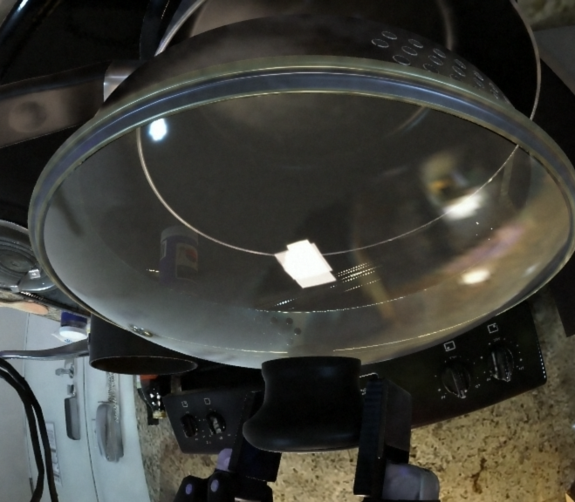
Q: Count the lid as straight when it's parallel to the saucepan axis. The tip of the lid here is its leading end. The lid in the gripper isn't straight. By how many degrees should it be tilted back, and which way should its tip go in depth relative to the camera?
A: 2°, tip toward the camera

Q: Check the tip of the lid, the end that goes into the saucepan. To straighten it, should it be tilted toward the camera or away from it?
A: Toward the camera

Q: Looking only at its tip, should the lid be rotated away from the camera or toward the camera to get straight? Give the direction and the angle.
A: Toward the camera, 2°

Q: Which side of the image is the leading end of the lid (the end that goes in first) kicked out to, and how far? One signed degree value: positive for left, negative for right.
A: -9°

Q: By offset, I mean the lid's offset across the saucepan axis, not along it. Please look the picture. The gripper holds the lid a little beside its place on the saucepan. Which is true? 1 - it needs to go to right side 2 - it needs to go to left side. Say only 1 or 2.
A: 1

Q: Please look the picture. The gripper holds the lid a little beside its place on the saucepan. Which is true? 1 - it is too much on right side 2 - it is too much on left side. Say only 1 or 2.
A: 2

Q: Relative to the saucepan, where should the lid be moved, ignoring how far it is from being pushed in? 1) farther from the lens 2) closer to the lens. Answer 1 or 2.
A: 2

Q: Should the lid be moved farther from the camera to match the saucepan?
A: No

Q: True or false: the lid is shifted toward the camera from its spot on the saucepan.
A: False
